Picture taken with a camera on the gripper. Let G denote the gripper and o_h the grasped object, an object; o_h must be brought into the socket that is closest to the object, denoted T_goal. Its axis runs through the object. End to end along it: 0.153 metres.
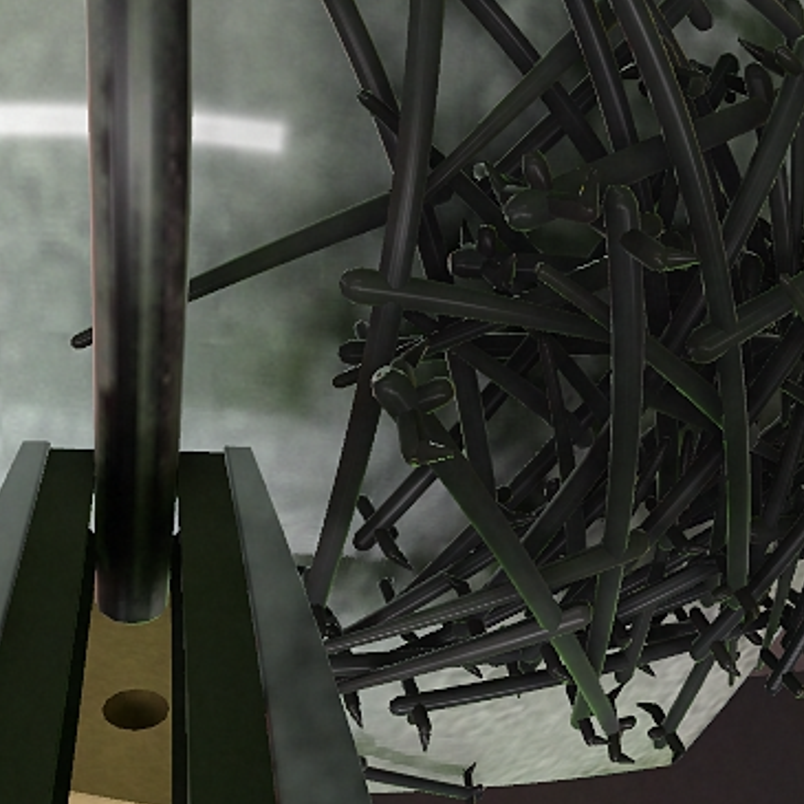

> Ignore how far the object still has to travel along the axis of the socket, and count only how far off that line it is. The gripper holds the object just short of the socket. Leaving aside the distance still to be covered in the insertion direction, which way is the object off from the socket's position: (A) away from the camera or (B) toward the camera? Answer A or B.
B
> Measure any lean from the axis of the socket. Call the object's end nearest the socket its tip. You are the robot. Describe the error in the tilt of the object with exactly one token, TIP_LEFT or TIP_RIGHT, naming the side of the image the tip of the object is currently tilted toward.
TIP_LEFT
